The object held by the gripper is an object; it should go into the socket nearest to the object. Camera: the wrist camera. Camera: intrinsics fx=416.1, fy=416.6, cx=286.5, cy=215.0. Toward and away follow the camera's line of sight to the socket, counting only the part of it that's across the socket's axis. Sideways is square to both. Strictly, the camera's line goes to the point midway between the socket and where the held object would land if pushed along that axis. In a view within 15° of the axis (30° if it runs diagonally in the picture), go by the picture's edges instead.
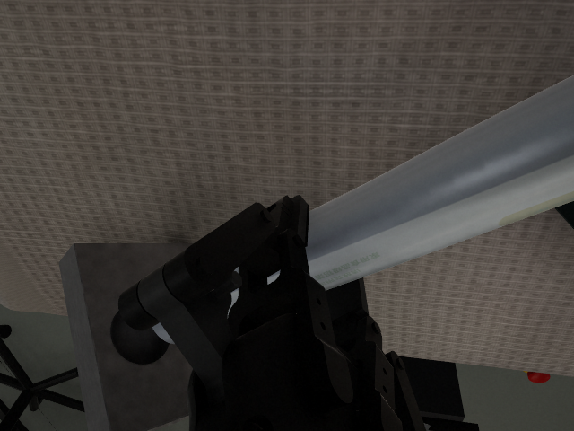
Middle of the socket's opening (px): [141, 332]
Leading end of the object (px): [173, 313]
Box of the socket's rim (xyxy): [110, 303, 170, 364]
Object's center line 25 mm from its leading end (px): [198, 302]
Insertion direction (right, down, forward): [-0.65, 0.53, 0.54]
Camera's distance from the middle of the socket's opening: 28.3 cm
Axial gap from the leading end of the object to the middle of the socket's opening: 18 mm
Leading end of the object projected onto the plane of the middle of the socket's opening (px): [159, 324]

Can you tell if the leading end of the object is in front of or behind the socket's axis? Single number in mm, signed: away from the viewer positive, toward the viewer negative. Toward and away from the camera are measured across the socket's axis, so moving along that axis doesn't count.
13

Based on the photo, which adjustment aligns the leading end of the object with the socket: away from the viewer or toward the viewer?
Toward

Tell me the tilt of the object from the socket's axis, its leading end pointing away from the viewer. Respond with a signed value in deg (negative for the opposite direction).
0

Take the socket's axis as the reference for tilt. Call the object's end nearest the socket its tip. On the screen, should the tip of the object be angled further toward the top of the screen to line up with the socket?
No
